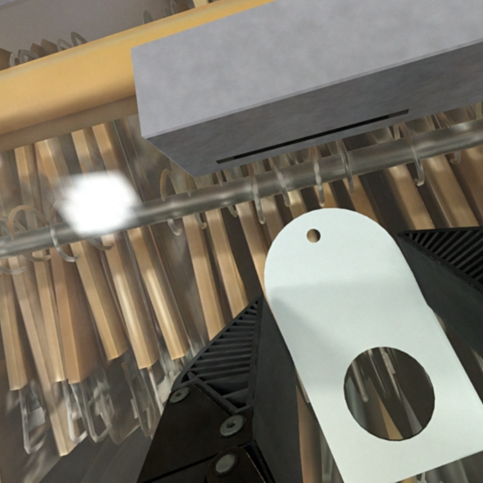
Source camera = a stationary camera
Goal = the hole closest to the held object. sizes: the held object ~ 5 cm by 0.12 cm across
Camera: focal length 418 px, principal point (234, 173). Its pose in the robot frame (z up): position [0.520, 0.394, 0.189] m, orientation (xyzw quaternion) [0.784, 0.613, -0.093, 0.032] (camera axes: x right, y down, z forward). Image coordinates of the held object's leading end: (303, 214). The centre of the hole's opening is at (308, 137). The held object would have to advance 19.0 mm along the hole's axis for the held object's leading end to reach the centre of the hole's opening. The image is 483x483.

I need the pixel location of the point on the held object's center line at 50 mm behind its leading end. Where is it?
(366, 347)
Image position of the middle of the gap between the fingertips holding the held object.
(341, 295)
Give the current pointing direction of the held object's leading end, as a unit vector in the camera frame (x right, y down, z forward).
[-0.38, -0.88, 0.30]
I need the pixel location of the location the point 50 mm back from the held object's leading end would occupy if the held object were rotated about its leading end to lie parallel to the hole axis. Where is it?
(338, 356)
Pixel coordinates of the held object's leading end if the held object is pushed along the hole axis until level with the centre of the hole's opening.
(291, 167)
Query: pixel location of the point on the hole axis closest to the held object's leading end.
(323, 192)
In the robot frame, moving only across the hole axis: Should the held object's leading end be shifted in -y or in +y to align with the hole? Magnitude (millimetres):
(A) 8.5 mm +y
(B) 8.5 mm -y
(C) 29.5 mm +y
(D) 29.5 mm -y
A
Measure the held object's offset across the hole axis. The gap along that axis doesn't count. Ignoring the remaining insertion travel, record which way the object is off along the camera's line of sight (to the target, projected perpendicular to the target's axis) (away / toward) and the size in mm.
Away, 26.6 mm
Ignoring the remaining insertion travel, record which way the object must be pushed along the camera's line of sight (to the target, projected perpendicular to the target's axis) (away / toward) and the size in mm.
Toward, 26.6 mm
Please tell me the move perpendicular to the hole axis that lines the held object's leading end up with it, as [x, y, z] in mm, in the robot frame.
[-5.8, 8.5, 25.9]
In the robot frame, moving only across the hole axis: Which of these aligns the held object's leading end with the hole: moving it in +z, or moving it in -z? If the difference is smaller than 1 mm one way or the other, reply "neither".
+z
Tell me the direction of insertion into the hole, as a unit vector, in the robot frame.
[-0.98, 0.00, -0.22]
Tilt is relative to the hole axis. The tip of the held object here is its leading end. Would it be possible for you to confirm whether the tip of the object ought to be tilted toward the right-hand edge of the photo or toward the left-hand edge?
It ought to be tilted toward the right-hand edge.
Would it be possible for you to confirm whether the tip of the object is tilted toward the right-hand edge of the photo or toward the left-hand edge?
It is tilted toward the left-hand edge.
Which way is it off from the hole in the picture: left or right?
Left
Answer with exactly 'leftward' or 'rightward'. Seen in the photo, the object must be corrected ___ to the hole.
rightward
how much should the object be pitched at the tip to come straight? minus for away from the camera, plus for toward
-3°
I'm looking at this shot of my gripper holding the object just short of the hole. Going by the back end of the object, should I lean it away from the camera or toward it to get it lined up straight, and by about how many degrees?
Toward the camera, 3°
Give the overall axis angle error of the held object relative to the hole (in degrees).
12 deg
